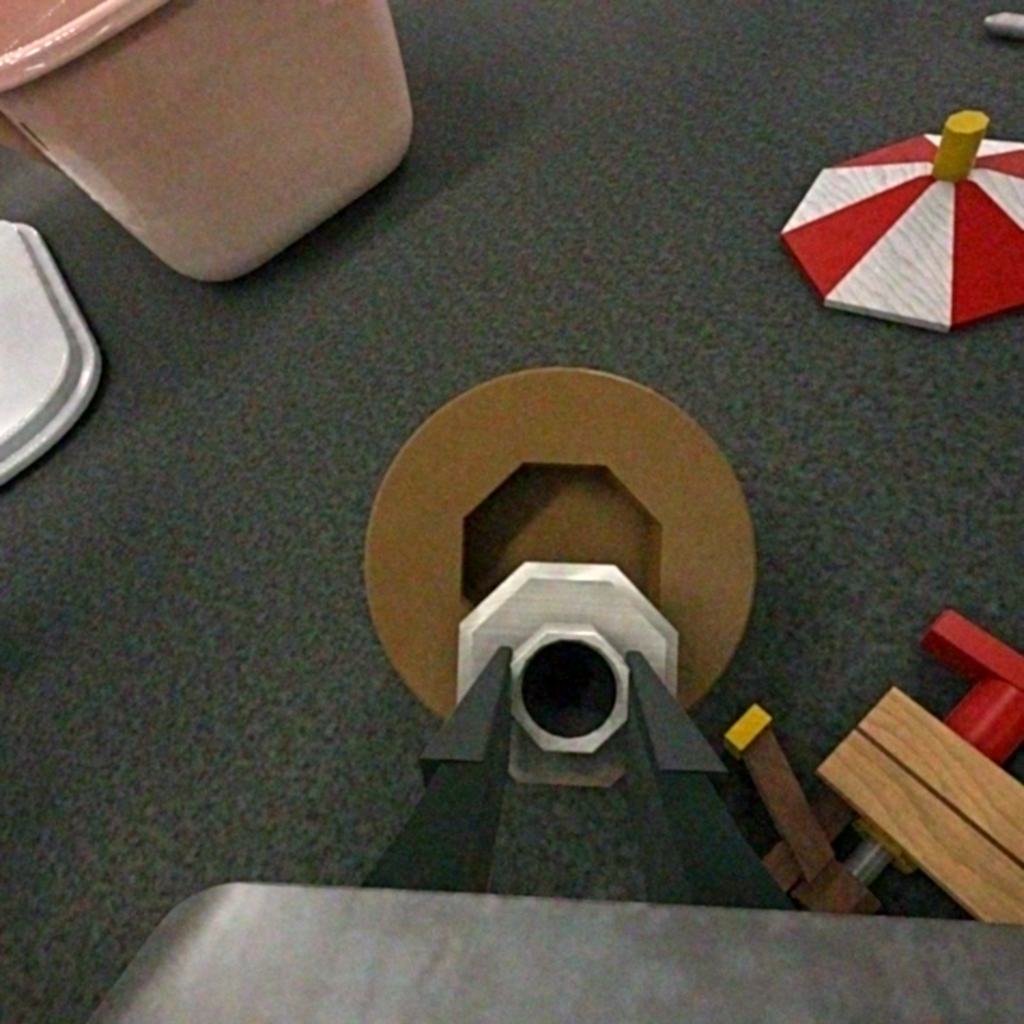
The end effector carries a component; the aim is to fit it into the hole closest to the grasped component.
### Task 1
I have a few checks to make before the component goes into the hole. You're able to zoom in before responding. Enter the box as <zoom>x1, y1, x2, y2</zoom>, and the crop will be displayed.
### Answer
<zoom>270, 340, 860, 930</zoom>
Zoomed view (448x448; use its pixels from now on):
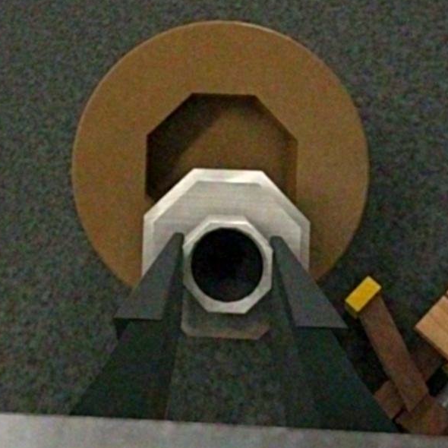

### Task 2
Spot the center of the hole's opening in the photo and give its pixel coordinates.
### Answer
(221,169)

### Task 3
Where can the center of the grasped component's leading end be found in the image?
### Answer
(224,249)

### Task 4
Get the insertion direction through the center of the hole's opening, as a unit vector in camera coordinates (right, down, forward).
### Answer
[-0.01, 0.01, 1.00]

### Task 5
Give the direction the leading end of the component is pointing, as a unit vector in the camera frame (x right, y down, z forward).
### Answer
[0.05, 0.05, 1.00]

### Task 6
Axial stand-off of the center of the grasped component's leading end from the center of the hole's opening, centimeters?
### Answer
Unclear when looking along the axis: roughly 1.50 to 3.20 cm. A side view would help.

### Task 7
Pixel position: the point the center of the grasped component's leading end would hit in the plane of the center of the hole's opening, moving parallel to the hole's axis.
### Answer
(218,234)

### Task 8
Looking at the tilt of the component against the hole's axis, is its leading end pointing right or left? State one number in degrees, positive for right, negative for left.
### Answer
4

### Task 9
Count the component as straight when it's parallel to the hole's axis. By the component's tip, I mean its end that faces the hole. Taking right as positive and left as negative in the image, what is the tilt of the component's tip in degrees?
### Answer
4°

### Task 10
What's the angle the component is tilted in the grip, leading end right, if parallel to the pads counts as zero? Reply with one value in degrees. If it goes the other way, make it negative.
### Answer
0

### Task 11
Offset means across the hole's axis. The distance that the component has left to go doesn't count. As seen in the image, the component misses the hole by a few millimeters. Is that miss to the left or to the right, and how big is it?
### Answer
To the left, 0.9 mm

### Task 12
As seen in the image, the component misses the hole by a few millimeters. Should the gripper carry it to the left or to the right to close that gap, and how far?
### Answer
To the right, 0.9 mm

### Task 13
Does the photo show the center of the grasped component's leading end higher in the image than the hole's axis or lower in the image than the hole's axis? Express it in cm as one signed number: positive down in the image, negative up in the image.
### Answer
2.17

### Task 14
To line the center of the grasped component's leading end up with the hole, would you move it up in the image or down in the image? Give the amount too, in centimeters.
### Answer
2.17 cm up

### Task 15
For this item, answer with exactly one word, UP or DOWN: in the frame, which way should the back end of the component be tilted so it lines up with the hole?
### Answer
DOWN

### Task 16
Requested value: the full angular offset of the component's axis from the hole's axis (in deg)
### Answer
4
